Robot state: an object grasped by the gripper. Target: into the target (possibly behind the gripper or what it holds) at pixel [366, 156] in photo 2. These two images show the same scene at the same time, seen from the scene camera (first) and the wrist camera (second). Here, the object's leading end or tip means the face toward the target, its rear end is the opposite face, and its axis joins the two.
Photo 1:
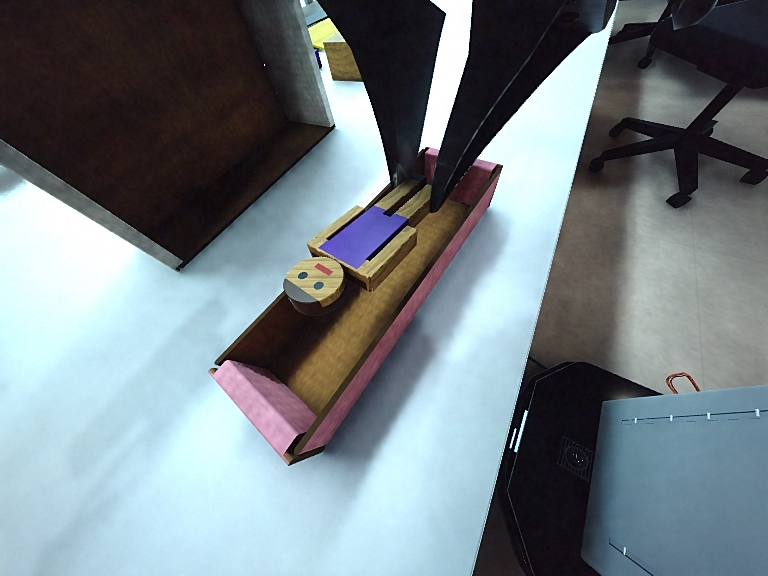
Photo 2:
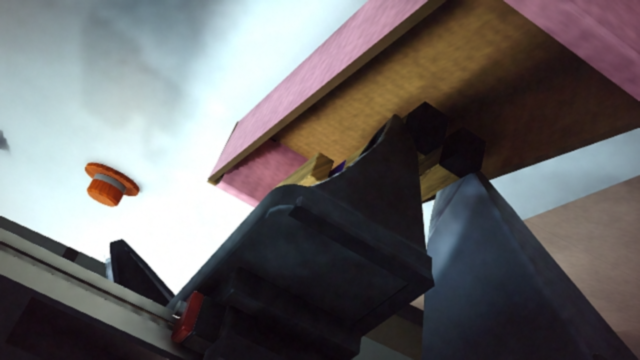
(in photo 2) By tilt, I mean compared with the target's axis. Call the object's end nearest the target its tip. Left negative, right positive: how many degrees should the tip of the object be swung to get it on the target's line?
3°
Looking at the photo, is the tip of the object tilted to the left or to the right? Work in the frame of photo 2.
To the left.
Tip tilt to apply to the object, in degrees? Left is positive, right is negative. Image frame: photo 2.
-3°
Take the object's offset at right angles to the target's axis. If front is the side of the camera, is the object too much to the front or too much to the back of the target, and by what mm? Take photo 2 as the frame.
Too much to the back, 2 mm.
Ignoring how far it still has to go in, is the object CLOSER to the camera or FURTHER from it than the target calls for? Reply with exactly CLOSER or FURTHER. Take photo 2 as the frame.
FURTHER
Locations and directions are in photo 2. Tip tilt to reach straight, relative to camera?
8° toward the camera.
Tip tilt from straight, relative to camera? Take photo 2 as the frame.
8° away from the camera.
